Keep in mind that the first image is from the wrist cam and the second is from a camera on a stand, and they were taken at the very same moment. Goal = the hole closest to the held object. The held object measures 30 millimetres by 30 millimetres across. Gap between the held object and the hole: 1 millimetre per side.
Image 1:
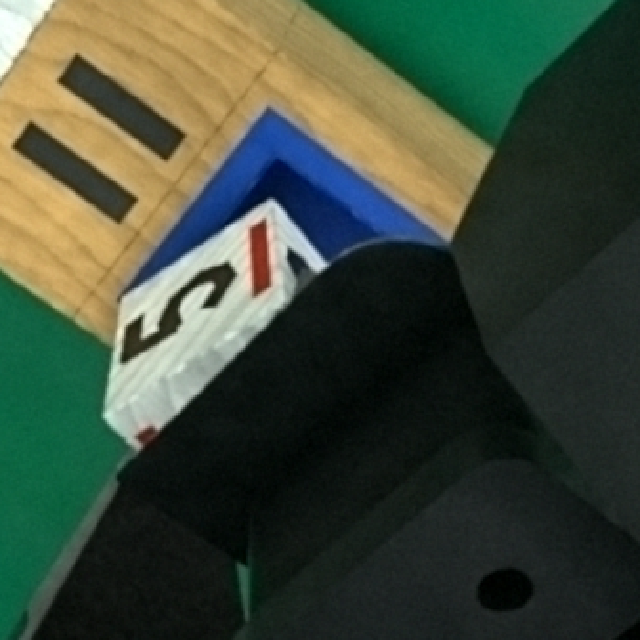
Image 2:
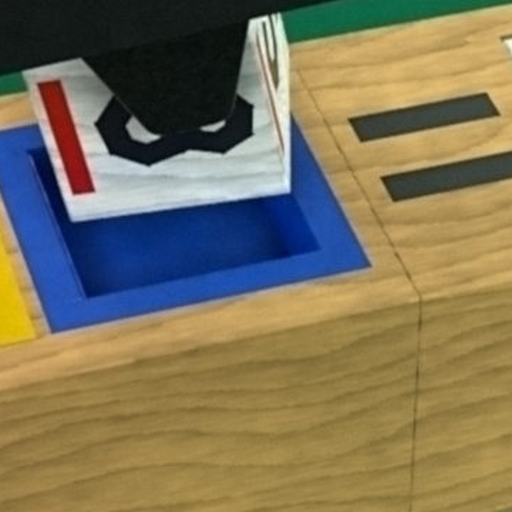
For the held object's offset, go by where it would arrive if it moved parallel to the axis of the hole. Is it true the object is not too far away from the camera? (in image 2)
No
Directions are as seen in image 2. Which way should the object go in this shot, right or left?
It should go left.
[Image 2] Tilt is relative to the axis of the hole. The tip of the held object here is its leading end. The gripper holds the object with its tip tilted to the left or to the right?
The tip is tilted to the right.
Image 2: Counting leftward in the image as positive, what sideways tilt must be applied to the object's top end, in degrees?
-11°
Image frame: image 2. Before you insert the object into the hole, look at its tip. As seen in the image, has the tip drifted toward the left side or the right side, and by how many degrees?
The right side, 11 degrees
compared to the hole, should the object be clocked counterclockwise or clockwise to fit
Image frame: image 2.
counterclockwise
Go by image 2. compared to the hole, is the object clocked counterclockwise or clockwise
clockwise
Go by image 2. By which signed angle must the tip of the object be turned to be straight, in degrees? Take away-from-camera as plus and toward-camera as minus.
-3°
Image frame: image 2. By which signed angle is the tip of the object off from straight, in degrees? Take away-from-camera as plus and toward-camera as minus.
+3°
